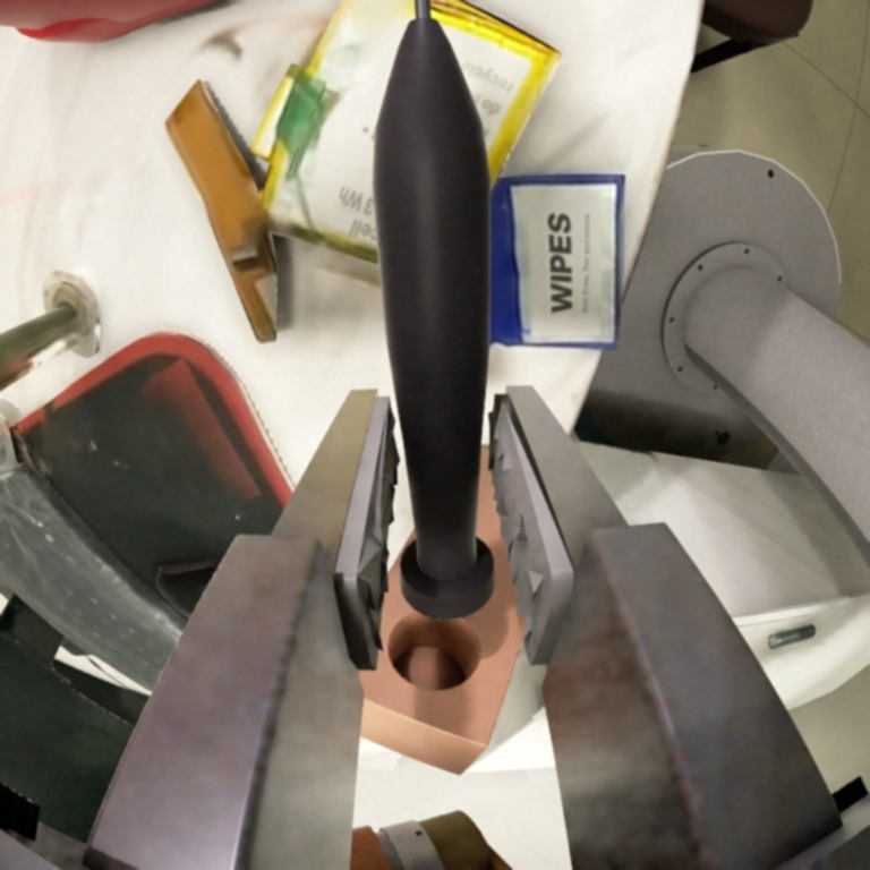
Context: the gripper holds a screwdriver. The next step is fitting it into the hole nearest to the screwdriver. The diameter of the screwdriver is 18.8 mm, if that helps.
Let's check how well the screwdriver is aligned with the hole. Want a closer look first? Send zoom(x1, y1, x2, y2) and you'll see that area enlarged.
zoom(180, 240, 680, 740)
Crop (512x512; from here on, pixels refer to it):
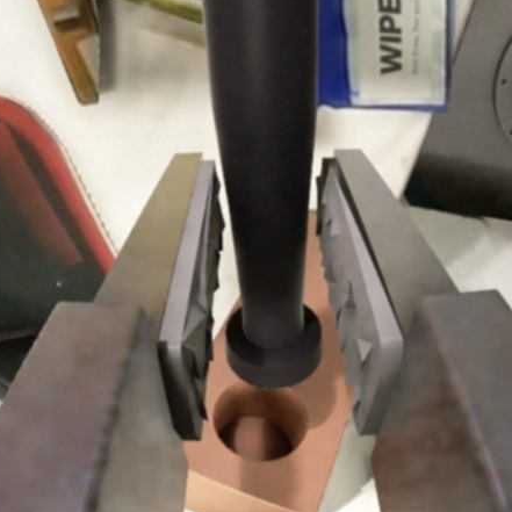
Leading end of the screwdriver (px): (274, 356)
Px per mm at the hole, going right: 4.1
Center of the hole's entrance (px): (261, 417)
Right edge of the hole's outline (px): (308, 427)
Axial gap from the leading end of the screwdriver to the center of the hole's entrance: 27.8 mm
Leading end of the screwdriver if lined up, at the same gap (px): (275, 357)
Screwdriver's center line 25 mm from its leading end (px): (270, 261)
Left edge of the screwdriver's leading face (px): (230, 350)
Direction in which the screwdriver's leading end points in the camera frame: [0.04, 0.85, 0.53]
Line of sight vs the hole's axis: 27 degrees
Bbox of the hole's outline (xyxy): [212, 377, 308, 461]
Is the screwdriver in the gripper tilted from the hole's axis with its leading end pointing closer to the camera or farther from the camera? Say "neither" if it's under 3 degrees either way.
neither
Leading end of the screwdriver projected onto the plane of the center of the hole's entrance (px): (260, 416)
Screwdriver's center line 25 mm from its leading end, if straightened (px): (293, 269)
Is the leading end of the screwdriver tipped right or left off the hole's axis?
Right
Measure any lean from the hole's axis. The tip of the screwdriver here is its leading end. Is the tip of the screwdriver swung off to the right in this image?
Yes.
